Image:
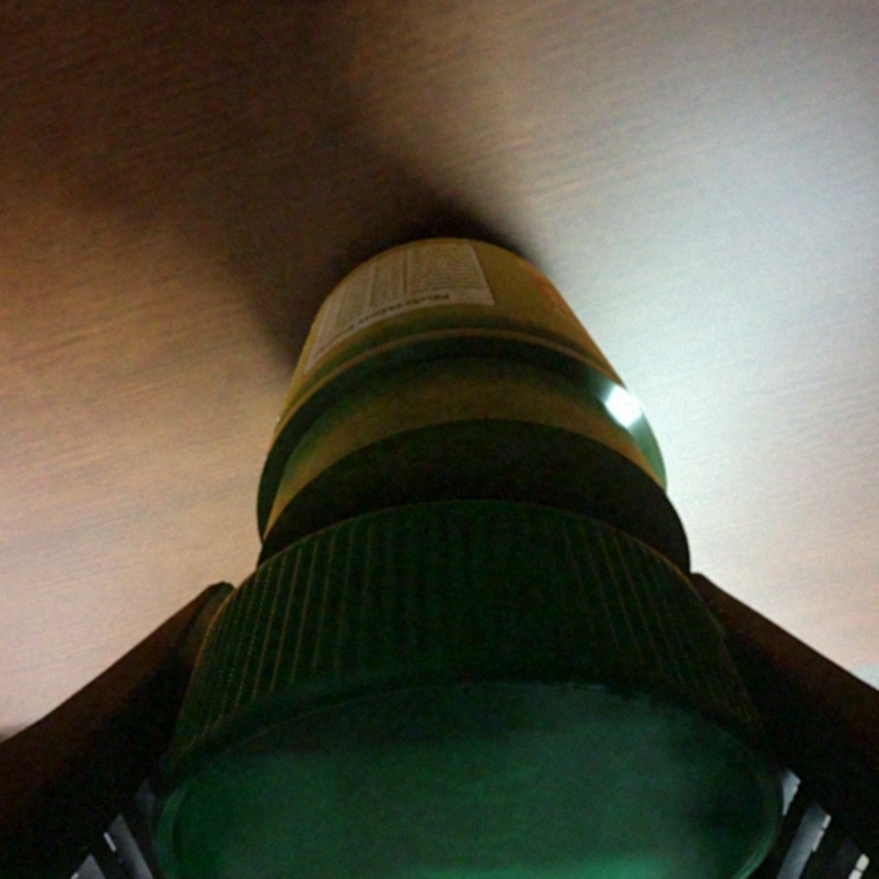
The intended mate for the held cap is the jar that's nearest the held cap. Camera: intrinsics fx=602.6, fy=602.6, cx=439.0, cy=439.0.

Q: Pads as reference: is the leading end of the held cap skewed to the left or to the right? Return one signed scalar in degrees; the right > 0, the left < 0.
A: -1

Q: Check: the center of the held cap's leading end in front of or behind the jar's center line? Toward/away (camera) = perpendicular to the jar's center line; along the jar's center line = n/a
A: behind

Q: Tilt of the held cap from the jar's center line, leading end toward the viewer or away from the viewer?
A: toward

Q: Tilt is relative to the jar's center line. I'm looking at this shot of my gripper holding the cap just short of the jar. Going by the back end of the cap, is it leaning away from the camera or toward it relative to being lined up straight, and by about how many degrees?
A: Away from the camera, 2°
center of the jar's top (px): (475, 609)
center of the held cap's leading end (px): (459, 693)
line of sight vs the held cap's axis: 56°
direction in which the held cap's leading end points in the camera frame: [-0.03, -0.55, 0.83]
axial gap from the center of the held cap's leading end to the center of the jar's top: 7 mm
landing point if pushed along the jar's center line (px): (455, 650)
